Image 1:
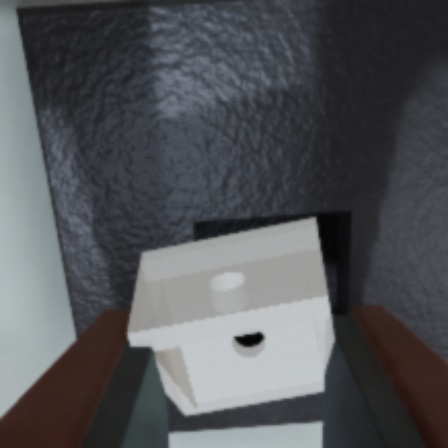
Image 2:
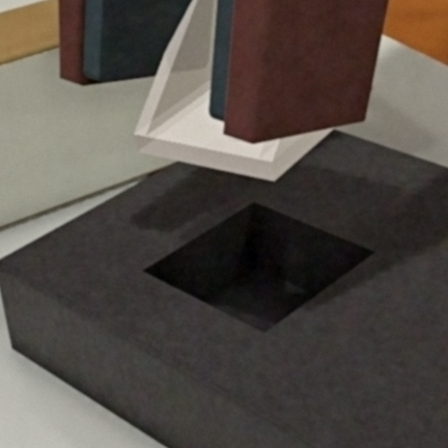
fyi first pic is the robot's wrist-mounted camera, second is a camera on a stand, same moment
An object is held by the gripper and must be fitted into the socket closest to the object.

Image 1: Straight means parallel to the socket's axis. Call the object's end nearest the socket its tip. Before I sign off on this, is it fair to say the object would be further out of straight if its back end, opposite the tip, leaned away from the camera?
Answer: Yes
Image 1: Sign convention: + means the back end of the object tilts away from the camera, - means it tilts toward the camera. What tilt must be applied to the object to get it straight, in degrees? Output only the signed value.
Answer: -2
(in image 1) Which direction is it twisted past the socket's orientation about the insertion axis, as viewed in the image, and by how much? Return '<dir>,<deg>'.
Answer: counterclockwise,9
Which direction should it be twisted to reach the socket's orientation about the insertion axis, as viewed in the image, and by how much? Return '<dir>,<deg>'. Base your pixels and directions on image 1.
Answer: clockwise,9
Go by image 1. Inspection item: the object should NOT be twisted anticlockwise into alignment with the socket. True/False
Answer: True
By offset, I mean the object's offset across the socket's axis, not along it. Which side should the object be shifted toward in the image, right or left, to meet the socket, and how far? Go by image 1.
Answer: Right, 4.2 mm
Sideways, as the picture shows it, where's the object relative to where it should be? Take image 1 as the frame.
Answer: Too far left
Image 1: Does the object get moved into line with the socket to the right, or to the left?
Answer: right
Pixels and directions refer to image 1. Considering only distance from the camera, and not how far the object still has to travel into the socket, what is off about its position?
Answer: It is too close to the camera
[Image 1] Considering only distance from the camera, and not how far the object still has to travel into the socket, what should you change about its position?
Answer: Move it farther from the camera
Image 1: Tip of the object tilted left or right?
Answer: Right
